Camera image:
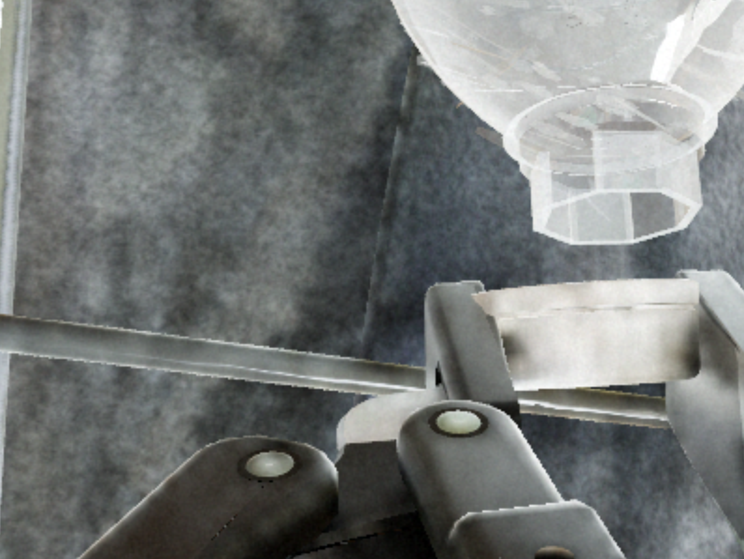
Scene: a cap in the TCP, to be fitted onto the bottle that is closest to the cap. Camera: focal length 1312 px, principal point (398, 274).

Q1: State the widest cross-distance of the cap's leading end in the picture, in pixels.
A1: 230

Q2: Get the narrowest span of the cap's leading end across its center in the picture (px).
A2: 13

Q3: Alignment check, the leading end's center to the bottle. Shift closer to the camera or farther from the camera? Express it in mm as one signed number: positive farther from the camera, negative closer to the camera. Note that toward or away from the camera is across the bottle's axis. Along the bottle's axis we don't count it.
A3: +13

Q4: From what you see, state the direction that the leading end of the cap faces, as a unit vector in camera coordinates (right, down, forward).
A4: [-0.06, -1.00, 0.08]

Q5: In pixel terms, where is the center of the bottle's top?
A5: (616, 217)

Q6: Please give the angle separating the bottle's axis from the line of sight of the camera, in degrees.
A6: 70

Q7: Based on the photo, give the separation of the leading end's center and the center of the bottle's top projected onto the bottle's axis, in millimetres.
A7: 14

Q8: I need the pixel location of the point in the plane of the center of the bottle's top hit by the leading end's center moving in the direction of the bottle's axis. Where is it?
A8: (573, 187)

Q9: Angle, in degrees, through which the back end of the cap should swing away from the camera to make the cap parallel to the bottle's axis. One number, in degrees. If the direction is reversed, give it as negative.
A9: -14

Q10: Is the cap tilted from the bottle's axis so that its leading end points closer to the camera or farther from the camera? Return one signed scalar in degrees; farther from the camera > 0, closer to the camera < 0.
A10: -14

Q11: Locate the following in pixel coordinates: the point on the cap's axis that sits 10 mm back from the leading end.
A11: (586, 369)

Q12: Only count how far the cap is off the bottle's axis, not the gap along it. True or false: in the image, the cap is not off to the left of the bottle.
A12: False

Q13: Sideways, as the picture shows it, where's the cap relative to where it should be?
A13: Too far left

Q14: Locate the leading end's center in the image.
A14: (581, 289)

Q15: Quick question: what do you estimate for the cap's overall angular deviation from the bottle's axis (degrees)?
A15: 14
